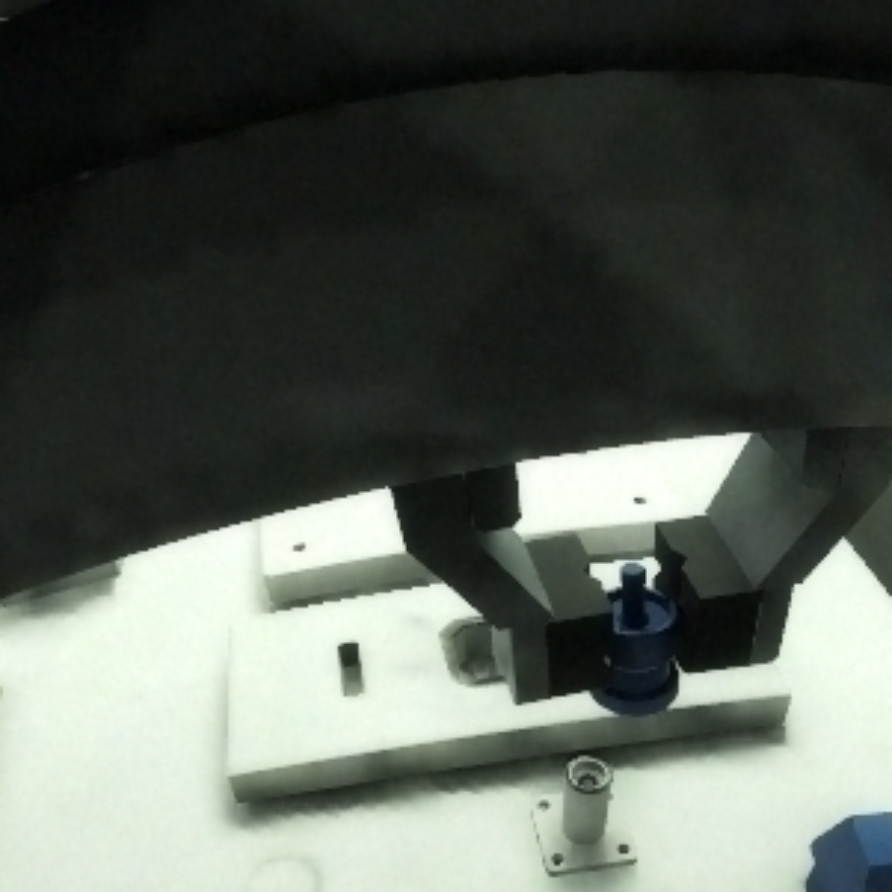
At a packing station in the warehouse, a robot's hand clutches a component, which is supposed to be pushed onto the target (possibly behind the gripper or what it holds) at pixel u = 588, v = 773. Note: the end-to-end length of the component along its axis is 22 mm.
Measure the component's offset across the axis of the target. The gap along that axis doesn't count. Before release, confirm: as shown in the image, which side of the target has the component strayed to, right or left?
Right
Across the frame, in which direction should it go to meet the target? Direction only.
left
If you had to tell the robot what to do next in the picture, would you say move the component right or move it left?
I'd say move it left.
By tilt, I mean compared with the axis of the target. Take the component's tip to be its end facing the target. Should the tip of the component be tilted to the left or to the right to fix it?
The tip should be tilted to the left.
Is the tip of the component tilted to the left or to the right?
The tip is tilted to the right.
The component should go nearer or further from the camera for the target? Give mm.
Nearer, 4.1 mm.
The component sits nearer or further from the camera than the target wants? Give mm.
Further, 4.1 mm.
